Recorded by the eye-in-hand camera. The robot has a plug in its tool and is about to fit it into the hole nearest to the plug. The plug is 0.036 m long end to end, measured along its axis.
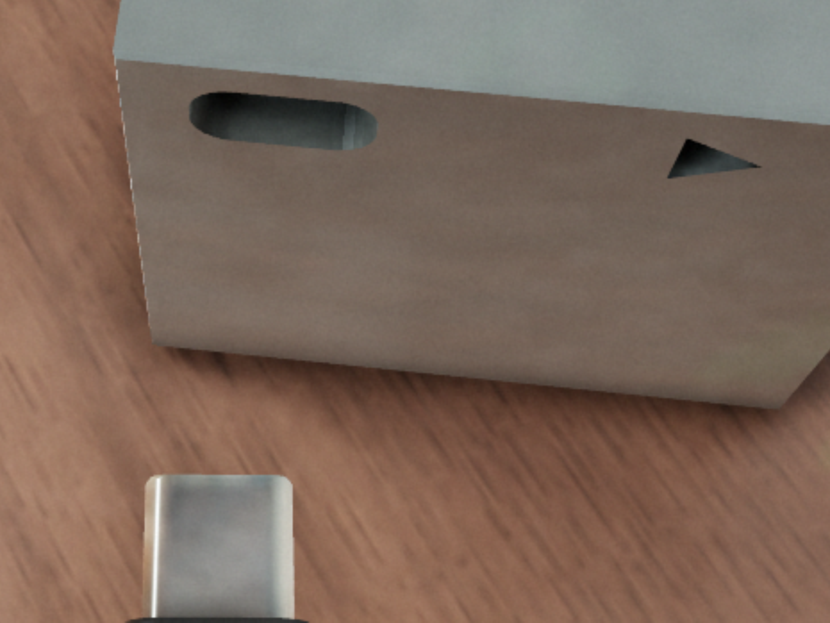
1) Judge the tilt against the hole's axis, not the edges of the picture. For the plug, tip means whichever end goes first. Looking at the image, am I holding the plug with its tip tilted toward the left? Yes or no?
Yes
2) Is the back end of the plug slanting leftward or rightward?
It slants rightward.
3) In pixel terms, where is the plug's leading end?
(218,479)
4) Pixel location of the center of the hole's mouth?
(282,121)
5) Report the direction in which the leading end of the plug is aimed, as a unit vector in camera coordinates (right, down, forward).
[0.01, -0.85, 0.53]
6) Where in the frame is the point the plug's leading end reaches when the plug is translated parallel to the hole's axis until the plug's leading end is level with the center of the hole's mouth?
(258,119)
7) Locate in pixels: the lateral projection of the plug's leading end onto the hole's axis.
(246,482)
